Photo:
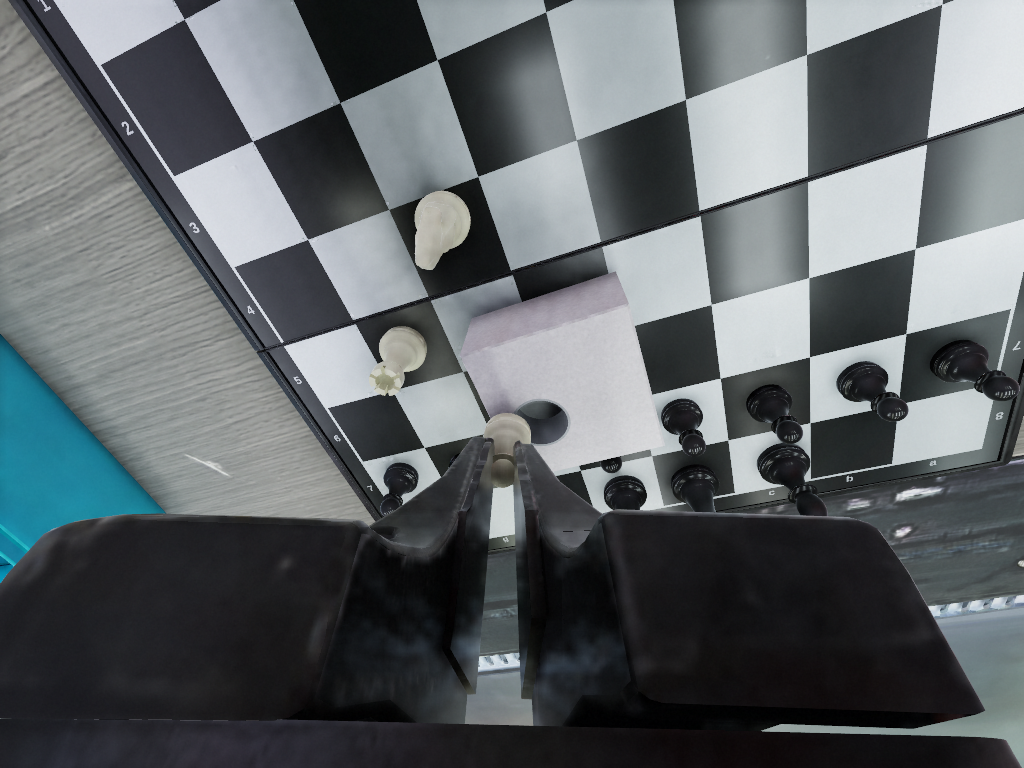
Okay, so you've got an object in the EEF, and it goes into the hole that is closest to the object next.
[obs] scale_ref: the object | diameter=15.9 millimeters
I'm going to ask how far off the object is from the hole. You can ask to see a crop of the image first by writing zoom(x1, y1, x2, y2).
zoom(450, 330, 640, 520)
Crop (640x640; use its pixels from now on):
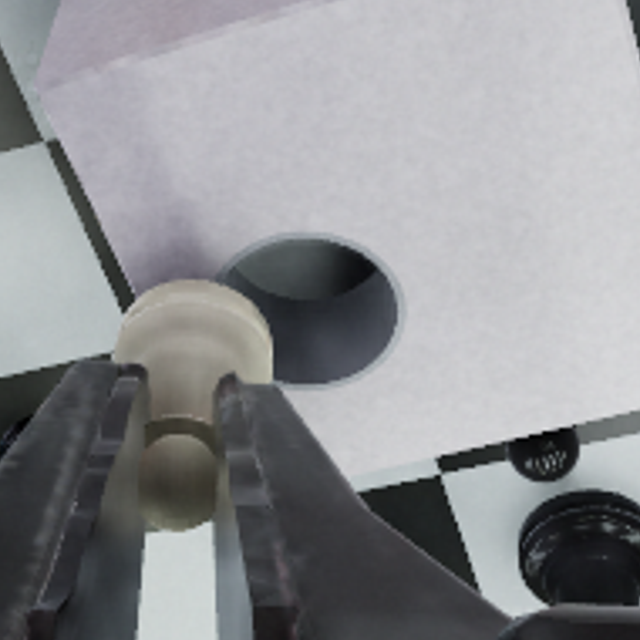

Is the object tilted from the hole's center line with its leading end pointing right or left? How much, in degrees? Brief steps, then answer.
Leading end at [195, 338]
20 mm back along its center line: [177, 477]
If it were straight, that would be at [180, 474]
The difference has a component of 3.0 px left
At about 11.08 px/mm, that's 3.0 / 11.08 = 0.3 mm
Its rear end leans asin(0.3 / 20) = 1° that way, so its leading end points right
So: right, 1 degree

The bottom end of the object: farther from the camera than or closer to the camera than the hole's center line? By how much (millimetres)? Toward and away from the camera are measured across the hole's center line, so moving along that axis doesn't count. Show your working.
Leading end at [195, 338], hole at [305, 313]
Gap along the axis ≈ 2.9 mm
Pushed straight in, it lands at [197, 320]
Its miss has a component of 13.6 px farther from the camera
Scale that way ≈ 7.82 px/mm
Offset = 13.6 / 7.82 = 1.7 mm
So: farther, 1.7 mm

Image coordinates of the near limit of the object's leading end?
[197, 276]

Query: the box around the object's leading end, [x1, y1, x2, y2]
[119, 276, 272, 396]

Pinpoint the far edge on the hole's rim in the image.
[299, 384]

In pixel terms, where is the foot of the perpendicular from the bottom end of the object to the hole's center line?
[305, 331]
